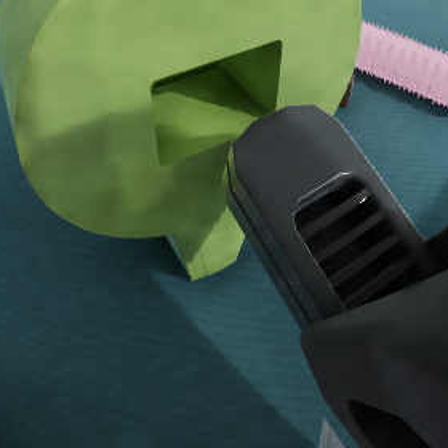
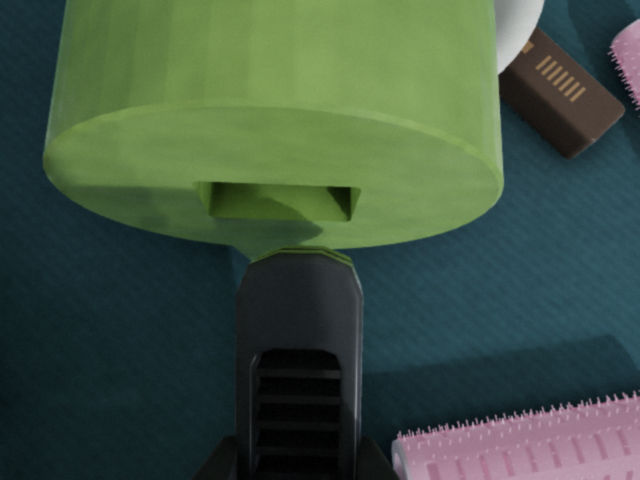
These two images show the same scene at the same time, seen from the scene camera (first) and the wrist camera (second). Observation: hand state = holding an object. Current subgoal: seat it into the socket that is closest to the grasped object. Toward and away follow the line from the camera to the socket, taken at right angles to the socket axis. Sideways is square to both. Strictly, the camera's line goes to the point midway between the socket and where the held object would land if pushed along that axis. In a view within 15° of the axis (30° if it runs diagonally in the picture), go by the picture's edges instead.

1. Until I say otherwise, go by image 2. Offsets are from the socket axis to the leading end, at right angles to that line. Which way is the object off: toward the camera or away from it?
Away from the camera, 3.3 mm.
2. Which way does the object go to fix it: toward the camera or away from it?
Toward the camera, 3.3 mm.
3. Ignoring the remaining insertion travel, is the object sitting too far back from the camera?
Yes.
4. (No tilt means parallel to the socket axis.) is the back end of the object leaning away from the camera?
yes
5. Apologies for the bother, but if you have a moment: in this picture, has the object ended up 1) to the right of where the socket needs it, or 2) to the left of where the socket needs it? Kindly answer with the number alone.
1
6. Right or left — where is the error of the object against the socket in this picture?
Right
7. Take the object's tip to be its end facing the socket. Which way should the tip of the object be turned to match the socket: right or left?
Right
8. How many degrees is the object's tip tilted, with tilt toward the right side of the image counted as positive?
-2°
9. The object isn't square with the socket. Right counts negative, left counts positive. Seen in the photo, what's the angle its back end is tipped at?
-2°
